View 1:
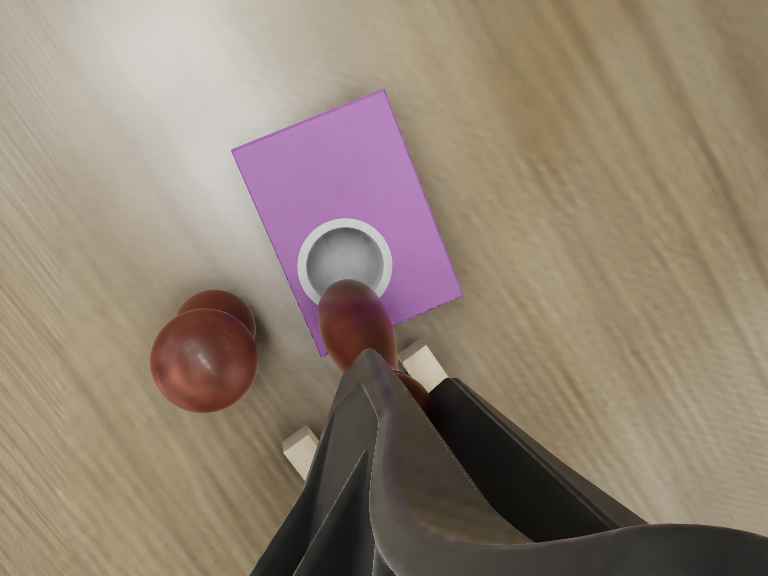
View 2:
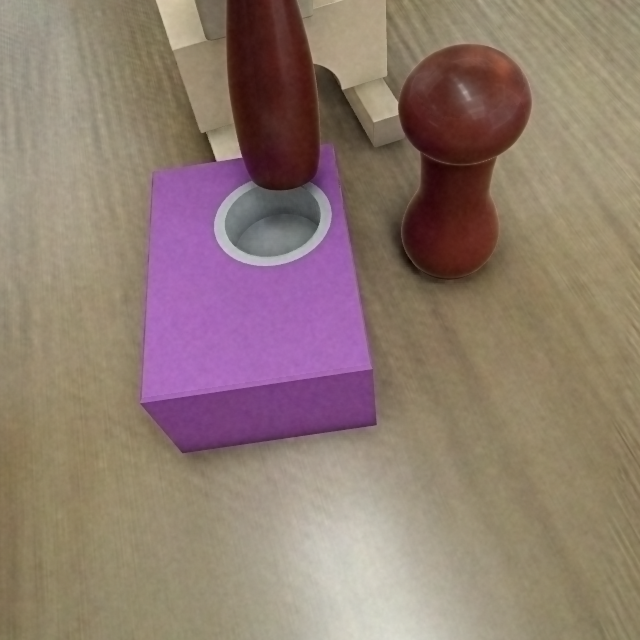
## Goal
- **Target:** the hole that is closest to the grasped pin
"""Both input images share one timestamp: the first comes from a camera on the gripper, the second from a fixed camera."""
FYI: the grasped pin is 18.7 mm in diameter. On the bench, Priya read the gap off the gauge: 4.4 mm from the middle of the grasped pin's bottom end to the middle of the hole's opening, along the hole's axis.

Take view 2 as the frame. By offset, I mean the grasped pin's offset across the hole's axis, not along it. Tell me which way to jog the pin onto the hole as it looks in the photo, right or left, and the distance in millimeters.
Left, 5.1 millimeters
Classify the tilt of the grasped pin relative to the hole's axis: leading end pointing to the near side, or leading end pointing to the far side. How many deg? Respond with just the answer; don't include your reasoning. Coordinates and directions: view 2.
11° to the near side
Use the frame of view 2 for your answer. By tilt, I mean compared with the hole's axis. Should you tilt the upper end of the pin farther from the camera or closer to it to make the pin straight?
closer
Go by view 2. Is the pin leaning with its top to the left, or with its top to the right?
Top to the right
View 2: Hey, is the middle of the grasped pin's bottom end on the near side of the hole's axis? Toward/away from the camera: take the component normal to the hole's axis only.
no
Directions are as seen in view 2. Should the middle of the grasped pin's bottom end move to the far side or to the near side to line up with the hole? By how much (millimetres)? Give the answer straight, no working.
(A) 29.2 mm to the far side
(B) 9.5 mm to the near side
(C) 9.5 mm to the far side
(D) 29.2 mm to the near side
B
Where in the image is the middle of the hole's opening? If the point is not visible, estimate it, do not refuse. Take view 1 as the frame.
(345, 266)
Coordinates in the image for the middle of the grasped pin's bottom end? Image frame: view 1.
(347, 305)
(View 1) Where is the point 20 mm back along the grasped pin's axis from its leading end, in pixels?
(357, 332)
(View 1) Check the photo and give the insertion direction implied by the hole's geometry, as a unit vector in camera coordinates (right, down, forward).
[-0.17, -0.14, 0.98]
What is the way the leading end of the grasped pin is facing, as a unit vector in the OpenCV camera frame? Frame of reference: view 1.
[-0.19, -0.33, 0.92]
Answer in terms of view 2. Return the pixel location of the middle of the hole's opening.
(272, 218)
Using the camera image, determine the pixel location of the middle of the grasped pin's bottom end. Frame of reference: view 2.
(283, 171)
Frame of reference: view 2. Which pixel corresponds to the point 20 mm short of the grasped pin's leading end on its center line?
(273, 91)
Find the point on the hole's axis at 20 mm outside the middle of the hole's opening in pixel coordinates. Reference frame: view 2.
(255, 153)
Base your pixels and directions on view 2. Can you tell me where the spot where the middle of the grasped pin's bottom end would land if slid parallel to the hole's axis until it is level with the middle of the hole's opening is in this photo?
(286, 185)
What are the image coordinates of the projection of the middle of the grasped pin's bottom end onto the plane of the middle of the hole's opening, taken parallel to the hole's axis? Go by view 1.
(345, 302)
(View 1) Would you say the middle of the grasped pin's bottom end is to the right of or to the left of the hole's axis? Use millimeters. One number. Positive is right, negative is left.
-0.1
